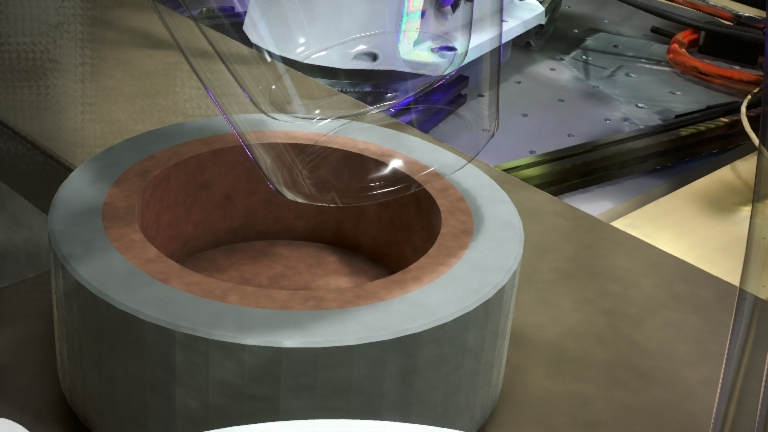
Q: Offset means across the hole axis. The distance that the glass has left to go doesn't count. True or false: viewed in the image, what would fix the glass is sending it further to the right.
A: False
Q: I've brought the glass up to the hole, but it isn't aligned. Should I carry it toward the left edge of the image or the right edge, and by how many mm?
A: The left edge, 17 mm
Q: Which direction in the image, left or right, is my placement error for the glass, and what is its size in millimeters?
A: Right, 17 mm
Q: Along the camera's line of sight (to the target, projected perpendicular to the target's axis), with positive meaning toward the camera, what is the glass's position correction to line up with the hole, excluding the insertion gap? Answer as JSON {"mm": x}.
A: {"mm": 5}
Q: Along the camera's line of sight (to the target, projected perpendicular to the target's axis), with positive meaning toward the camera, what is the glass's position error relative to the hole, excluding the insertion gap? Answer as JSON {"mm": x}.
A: {"mm": -5}
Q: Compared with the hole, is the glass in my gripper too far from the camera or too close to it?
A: It's too far from the camera.
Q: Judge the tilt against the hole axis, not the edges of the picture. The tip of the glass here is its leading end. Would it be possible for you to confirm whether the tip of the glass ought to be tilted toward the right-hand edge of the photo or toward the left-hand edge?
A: It ought to be tilted toward the left-hand edge.
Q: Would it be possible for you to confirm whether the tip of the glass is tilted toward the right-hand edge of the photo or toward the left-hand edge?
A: It is tilted toward the right-hand edge.
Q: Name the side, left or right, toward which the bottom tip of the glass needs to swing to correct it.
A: left
